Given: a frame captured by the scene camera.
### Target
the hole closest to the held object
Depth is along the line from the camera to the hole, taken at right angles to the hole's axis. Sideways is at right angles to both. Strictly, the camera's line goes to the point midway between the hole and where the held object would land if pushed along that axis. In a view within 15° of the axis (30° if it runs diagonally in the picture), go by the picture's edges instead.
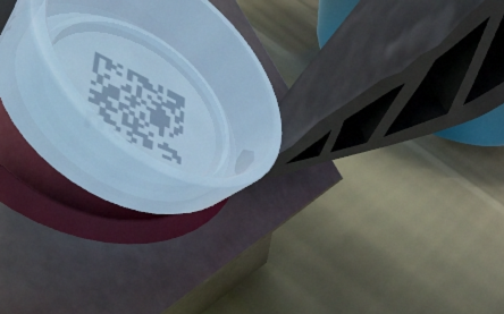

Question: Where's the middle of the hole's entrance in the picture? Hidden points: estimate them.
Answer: (114, 113)
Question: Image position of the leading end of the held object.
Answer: (137, 114)
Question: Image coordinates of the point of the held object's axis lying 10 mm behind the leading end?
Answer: (174, 82)
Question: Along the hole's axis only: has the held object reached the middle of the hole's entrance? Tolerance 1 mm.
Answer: No
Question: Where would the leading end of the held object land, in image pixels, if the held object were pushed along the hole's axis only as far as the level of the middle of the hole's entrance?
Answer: (109, 139)
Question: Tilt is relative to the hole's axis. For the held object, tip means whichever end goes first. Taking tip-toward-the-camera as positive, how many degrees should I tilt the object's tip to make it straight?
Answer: -8 degrees
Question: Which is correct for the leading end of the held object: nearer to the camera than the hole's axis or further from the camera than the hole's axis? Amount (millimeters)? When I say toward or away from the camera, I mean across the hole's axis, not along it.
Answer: Nearer, 4 mm
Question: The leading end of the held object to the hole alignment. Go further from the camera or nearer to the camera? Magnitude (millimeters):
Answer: Further, 4 mm
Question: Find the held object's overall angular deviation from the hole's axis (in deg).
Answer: 8 deg
